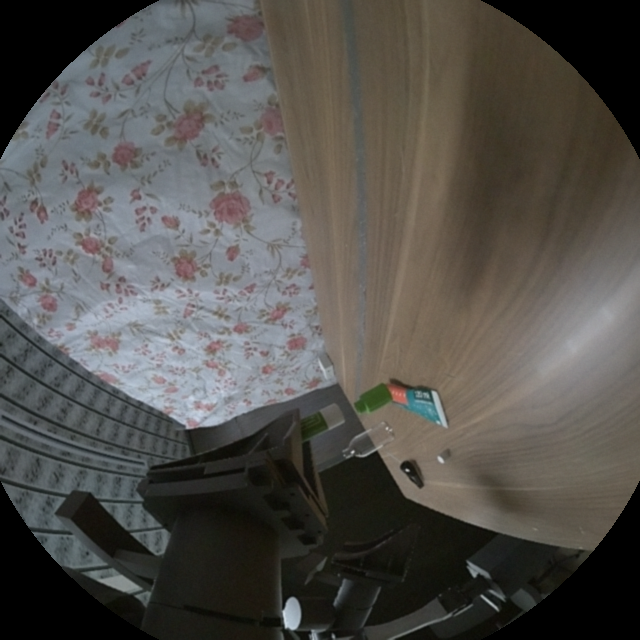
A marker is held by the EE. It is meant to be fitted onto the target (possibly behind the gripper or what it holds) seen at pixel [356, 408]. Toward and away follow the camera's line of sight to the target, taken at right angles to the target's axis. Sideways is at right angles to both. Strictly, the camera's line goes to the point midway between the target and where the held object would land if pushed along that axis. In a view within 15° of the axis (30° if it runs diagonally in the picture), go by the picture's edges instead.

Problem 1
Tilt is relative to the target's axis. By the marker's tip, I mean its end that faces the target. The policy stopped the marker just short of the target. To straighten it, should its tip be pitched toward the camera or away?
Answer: Its tip should be pitched toward the camera.
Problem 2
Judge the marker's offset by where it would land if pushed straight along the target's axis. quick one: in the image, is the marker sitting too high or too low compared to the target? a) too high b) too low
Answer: a
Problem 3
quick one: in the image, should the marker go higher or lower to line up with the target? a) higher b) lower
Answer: b
